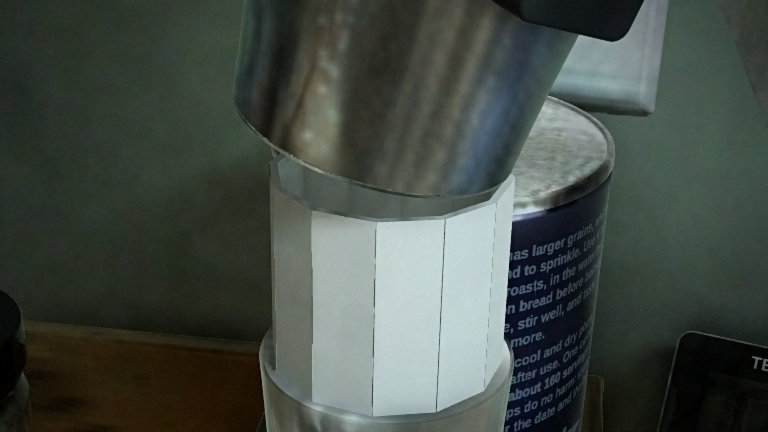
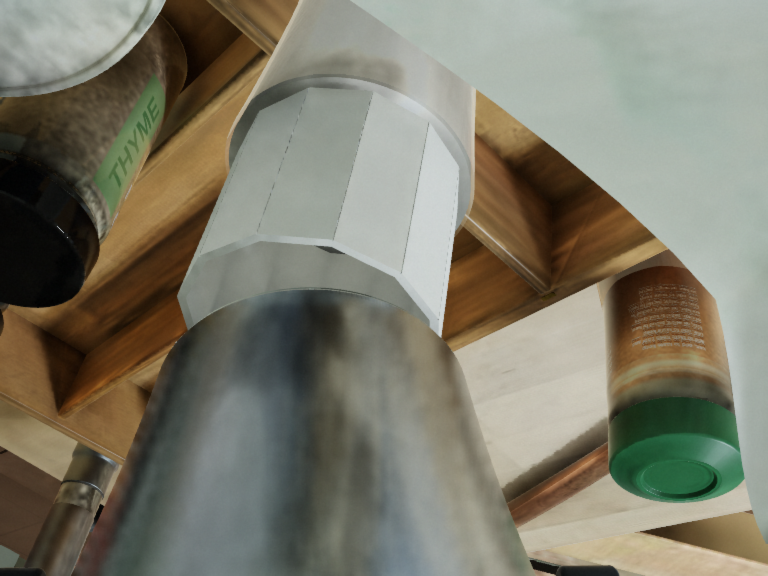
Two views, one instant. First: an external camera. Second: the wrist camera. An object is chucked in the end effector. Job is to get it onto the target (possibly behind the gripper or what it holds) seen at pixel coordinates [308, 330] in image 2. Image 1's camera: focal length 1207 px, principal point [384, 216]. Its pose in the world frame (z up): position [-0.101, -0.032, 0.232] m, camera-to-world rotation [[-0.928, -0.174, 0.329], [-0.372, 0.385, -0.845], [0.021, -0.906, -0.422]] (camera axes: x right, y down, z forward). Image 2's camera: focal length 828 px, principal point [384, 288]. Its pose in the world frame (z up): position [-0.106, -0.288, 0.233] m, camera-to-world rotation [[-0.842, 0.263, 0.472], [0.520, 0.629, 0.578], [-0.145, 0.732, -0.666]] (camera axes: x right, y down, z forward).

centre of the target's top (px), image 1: [391, 170]
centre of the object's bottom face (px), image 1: [374, 125]
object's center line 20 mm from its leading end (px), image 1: [406, 14]
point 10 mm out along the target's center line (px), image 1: [392, 116]
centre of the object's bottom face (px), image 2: [313, 406]
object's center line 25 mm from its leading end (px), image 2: [309, 542]
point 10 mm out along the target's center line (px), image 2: [295, 380]
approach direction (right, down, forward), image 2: [0.14, -0.73, 0.67]
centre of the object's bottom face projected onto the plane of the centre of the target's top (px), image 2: [326, 354]
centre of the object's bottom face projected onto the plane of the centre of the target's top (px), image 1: [373, 182]

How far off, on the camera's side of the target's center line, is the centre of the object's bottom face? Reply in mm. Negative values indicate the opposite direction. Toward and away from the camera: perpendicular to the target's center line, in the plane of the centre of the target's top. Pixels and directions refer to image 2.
-5.1

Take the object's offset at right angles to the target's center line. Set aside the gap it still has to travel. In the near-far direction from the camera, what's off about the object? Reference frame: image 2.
It's too far from the camera.

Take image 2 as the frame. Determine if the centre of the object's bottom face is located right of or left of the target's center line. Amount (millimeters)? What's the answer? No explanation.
right, 3.8 mm

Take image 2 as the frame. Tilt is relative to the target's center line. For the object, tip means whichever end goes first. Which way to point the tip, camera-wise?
Toward the camera.
